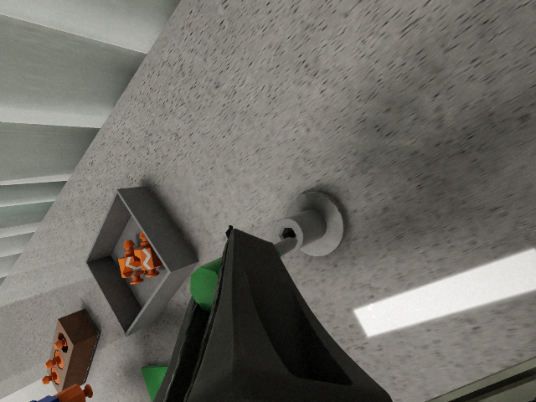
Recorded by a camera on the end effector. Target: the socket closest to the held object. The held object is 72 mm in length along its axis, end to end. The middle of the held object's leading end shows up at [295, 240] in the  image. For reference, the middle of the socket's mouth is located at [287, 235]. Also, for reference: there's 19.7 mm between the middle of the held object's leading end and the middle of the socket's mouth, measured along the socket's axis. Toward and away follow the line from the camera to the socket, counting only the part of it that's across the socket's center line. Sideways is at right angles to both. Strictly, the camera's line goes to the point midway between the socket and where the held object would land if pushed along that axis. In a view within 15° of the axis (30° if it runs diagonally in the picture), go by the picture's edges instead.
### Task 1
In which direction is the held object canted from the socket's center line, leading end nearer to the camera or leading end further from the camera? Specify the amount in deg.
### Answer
further, 4°

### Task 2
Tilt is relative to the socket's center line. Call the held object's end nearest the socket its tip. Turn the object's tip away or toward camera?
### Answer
toward

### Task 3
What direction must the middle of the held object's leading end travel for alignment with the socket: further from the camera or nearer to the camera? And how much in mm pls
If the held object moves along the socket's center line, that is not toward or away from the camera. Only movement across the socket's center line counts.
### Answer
further, 16.9 mm

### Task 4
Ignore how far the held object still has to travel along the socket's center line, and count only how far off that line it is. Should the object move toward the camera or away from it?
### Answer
away

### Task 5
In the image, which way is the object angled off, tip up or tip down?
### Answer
Tip up

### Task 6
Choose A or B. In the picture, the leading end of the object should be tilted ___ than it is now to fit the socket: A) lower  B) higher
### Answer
A
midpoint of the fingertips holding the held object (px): [234, 248]
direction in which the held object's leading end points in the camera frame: [0.50, -0.14, 0.85]
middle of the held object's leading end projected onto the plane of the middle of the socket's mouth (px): [312, 232]
